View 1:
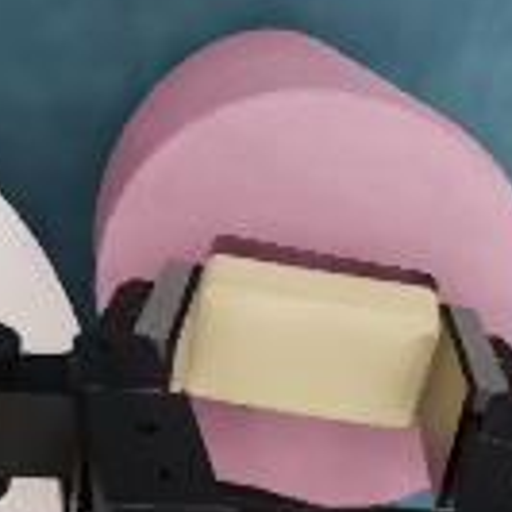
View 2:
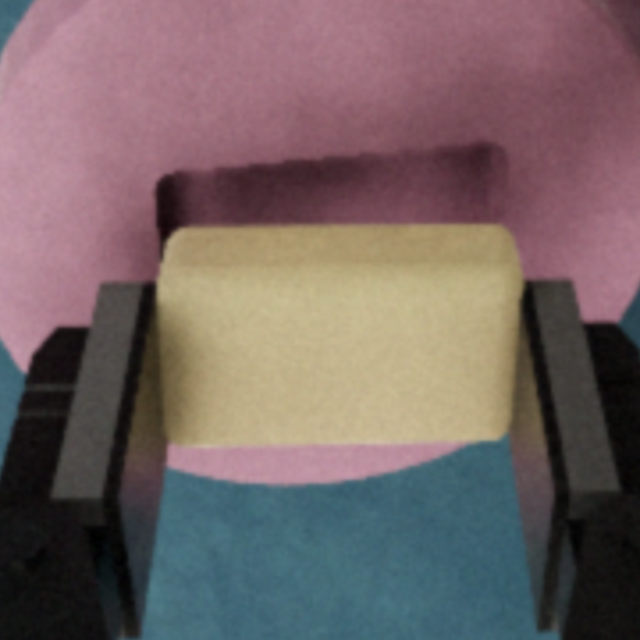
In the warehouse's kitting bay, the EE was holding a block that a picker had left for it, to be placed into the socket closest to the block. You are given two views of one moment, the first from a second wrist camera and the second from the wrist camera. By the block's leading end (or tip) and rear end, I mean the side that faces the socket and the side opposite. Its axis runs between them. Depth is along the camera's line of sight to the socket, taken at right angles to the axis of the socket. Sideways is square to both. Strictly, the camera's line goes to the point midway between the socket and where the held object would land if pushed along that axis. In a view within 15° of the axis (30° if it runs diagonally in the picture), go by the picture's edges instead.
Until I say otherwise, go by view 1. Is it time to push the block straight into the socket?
Not yet. Tilt the block's rear end 10° left and 9° toward the camera, pivoting on its leading end. Move the block 3.0 mm away from the camera. Then guide it straight in.
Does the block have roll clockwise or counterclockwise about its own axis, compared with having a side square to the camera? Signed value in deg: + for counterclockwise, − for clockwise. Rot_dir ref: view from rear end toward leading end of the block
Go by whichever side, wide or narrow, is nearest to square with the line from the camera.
-6
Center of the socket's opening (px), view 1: (312, 316)
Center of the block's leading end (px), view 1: (311, 320)
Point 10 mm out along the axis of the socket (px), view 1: (305, 334)
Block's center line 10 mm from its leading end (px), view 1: (309, 349)
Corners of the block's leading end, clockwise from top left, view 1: (207, 247), (436, 284), (409, 385), (193, 351)
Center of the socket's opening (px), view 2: (334, 244)
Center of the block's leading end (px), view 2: (339, 304)
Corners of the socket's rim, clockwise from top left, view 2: (146, 175), (509, 140), (499, 304), (169, 341)
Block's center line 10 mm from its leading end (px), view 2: (339, 344)
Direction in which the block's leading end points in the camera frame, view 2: [-0.05, -0.48, 0.88]
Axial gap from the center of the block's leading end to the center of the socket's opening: 9.0 mm
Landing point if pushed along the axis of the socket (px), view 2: (329, 261)
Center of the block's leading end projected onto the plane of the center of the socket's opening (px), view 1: (318, 303)
